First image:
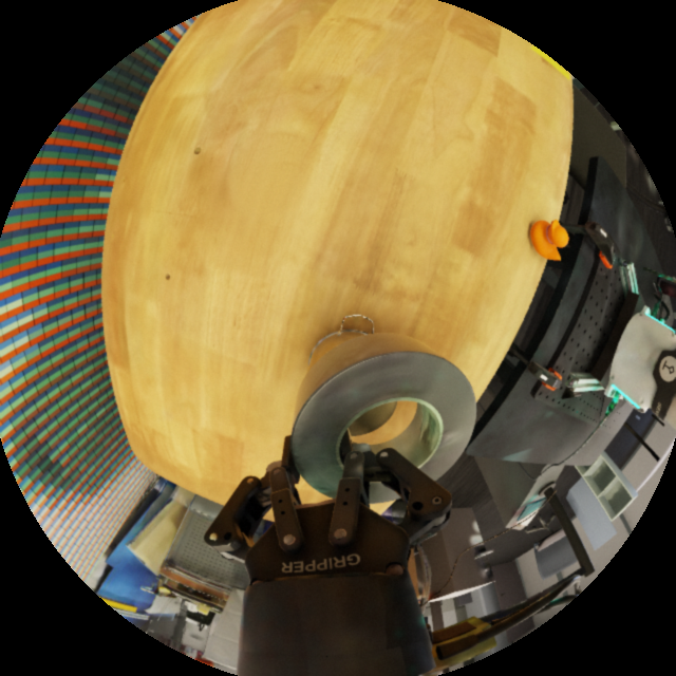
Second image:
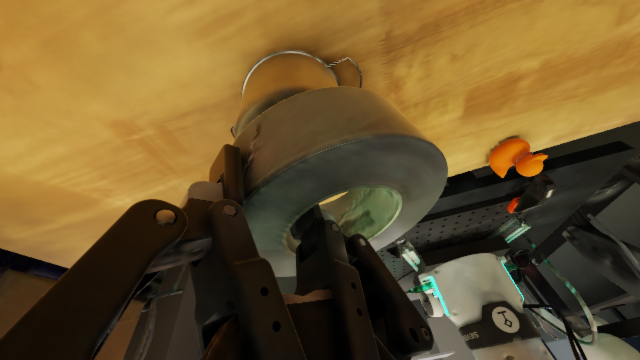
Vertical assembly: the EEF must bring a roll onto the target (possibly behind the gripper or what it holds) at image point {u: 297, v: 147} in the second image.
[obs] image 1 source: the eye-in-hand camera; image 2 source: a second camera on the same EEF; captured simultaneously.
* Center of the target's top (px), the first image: [349, 403]
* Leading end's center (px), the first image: [377, 411]
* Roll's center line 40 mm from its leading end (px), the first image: [389, 440]
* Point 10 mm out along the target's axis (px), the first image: [349, 410]
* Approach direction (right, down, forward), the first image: [0.03, -0.38, 0.93]
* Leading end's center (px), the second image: [322, 176]
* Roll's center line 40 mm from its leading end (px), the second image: [340, 219]
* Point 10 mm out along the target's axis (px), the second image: [298, 156]
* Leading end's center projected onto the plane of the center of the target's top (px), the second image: [319, 162]
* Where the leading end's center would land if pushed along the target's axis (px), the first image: [375, 400]

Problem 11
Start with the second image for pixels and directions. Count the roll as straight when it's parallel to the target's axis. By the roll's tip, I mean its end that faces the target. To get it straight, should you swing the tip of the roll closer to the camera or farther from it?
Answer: farther

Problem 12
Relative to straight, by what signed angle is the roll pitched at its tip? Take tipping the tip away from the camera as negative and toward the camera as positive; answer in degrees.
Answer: +3°

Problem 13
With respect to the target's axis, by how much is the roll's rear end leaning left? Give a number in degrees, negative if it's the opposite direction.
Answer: -10

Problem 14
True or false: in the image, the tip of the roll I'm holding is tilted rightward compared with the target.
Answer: False

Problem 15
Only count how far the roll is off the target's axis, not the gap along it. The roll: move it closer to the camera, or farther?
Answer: Closer

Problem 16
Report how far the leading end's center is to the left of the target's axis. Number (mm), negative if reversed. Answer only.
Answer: -15.6

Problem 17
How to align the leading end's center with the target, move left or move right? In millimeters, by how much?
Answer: Left, 15.6 mm
